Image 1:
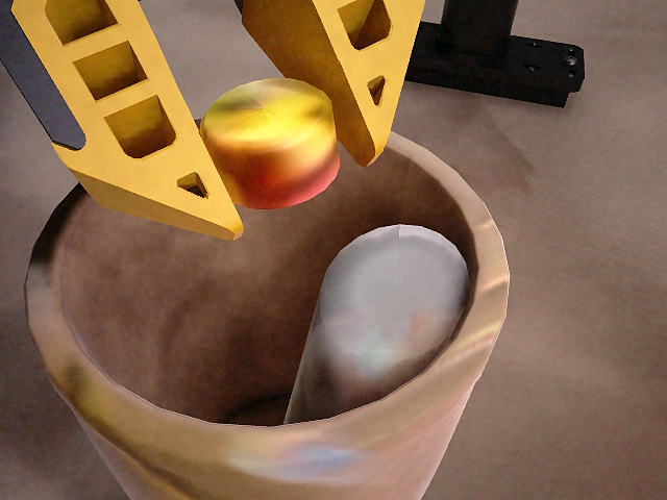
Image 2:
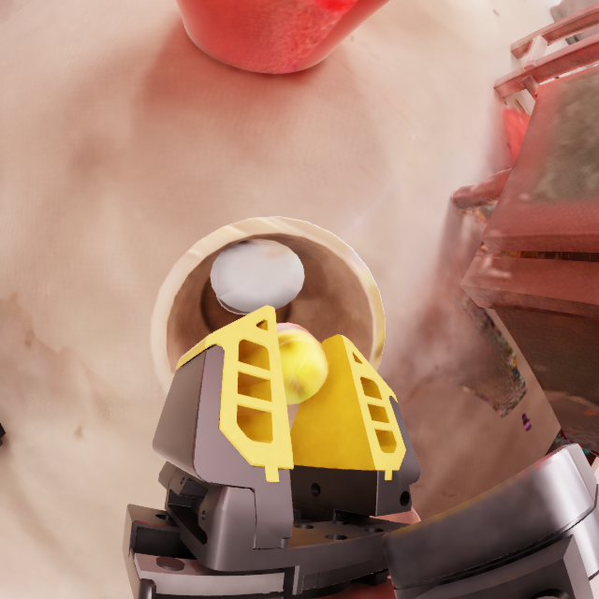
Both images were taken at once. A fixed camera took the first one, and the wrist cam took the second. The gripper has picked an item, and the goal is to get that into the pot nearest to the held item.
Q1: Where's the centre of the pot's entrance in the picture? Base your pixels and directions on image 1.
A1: (273, 237)
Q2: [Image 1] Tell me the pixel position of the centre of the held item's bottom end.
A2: (277, 168)
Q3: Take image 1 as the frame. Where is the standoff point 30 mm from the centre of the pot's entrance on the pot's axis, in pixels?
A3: (268, 148)
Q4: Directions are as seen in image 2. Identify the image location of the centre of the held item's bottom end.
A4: (282, 356)
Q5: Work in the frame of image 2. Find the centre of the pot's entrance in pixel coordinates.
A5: (276, 344)
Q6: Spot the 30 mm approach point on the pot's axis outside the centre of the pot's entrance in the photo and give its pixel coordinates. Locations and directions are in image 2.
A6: (290, 363)
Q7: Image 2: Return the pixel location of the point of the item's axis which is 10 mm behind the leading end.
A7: (289, 366)
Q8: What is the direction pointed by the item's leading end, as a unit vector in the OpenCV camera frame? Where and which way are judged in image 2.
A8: [-0.32, -0.25, 0.91]
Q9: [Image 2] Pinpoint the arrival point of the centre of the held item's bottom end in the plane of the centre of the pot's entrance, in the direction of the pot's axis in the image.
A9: (272, 342)
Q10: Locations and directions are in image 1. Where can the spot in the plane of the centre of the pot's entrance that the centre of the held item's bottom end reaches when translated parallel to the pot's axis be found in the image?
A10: (280, 235)
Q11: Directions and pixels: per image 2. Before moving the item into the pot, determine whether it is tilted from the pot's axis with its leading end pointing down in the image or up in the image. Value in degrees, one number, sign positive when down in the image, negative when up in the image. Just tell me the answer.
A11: -8
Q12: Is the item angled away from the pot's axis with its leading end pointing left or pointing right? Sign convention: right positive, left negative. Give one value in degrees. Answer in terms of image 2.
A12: -4
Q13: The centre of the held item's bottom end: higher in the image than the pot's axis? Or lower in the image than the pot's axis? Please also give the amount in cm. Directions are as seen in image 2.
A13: 0.12 cm higher
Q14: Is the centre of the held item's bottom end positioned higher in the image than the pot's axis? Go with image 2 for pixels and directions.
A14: yes
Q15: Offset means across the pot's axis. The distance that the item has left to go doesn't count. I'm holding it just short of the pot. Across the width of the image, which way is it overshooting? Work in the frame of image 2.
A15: To the left.
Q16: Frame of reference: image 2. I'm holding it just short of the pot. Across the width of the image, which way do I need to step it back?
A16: To the right.
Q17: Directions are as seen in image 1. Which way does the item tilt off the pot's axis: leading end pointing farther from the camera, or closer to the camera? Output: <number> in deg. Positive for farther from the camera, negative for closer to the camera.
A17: -2
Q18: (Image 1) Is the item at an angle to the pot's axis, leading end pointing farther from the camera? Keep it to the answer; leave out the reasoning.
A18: no
